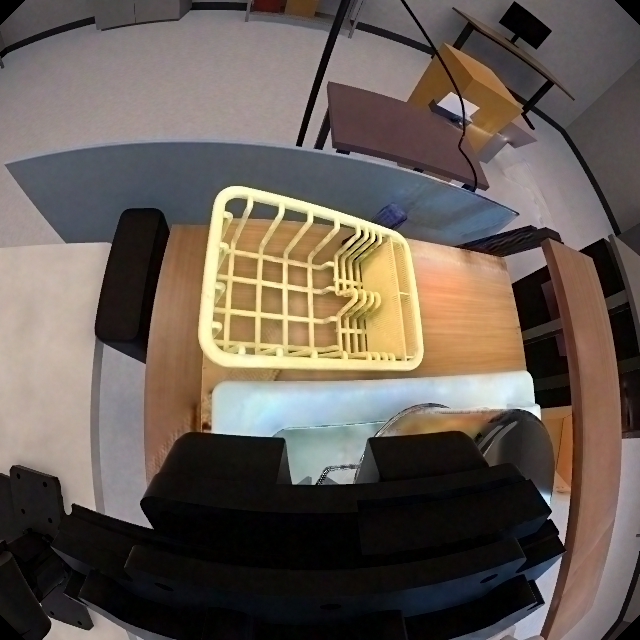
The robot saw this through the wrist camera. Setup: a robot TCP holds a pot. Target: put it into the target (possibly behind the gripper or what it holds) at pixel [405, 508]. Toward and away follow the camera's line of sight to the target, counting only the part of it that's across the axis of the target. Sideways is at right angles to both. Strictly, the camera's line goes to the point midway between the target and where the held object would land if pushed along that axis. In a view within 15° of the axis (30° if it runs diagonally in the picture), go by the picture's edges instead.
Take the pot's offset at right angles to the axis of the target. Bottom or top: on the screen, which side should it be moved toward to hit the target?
bottom
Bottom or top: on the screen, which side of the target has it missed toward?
top
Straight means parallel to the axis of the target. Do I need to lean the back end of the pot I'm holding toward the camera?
Yes.
